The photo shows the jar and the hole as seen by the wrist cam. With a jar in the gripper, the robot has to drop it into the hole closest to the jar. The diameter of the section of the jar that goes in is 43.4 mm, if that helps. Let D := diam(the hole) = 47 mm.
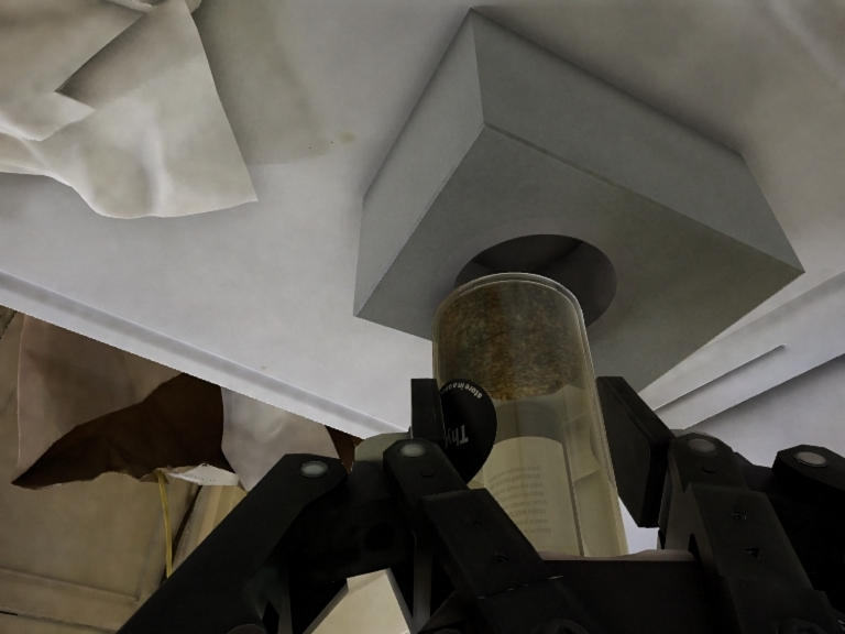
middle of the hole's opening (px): [533, 294]
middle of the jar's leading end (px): [505, 312]
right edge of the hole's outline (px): [617, 283]
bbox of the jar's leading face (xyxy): [437, 268, 574, 349]
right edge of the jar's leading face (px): [574, 303]
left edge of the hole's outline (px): [452, 305]
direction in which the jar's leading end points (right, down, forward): [-0.01, -0.81, 0.59]
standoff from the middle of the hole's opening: 1.5 mm
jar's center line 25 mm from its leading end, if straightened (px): [513, 383]
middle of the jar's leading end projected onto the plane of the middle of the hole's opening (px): [504, 308]
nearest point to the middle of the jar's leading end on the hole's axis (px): [534, 298]
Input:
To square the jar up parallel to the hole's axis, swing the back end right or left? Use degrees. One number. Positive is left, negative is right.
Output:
0
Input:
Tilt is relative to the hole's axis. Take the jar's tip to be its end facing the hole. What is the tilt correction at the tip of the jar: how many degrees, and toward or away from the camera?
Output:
4° away from the camera
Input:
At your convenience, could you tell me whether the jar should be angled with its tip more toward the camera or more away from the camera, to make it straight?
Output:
Away
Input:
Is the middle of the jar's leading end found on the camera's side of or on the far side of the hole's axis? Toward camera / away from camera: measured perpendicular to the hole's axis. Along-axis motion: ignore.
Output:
far side
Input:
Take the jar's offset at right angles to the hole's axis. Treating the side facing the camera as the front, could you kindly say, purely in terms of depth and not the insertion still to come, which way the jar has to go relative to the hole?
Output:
Toward the front
